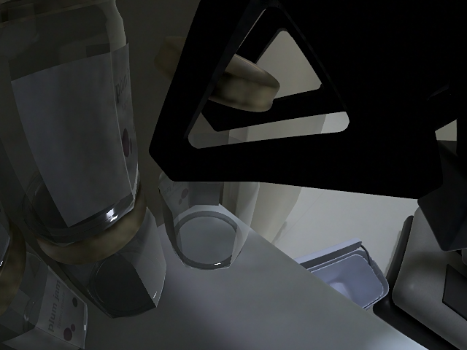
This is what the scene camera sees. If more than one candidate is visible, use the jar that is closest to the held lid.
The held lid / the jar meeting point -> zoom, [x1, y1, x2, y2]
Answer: [110, 50, 310, 250]
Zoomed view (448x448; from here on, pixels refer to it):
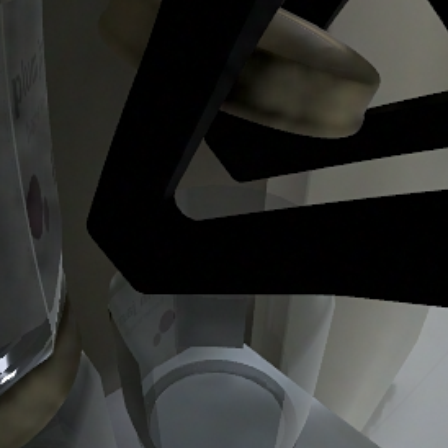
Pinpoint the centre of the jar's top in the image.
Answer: (225, 232)
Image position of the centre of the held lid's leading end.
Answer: (233, 64)
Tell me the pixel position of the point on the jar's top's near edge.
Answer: (222, 299)
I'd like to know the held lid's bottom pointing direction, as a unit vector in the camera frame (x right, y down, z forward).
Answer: [-0.41, 0.71, 0.57]
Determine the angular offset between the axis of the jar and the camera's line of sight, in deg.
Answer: 57°
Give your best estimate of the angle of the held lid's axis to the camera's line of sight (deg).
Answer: 75°
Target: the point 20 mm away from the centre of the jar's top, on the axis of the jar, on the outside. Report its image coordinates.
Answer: (230, 139)
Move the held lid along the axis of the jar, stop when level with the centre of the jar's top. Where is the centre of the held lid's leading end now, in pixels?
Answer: (222, 231)
